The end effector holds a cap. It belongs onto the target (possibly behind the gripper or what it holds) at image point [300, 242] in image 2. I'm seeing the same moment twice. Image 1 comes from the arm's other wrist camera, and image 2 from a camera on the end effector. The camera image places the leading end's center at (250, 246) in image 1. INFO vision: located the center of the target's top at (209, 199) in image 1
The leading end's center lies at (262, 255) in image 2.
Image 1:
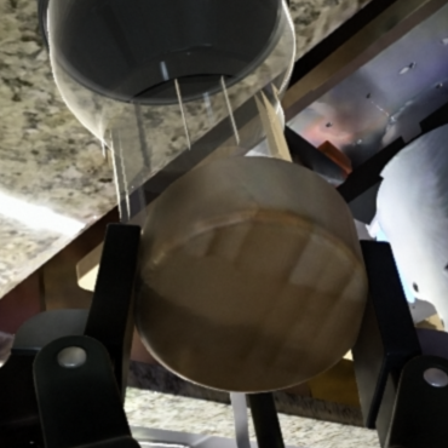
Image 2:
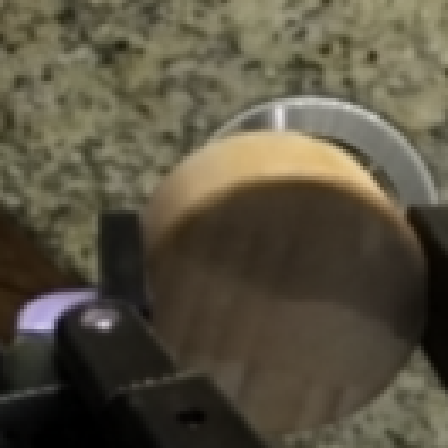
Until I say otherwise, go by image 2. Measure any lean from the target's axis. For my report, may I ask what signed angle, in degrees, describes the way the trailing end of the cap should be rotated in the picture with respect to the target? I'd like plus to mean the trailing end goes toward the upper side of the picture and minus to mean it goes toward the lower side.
+19°
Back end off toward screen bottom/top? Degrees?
Toward screen bottom, 19°
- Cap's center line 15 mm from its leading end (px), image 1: (251, 288)
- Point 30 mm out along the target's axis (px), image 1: (234, 308)
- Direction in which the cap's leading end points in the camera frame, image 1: [-0.08, -0.54, 0.84]
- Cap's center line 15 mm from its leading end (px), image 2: (276, 291)
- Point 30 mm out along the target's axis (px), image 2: (296, 256)
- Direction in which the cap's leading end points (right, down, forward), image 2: [-0.04, -0.33, 0.94]
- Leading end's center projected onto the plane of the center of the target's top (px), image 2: (266, 248)
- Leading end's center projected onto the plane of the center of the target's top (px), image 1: (237, 193)
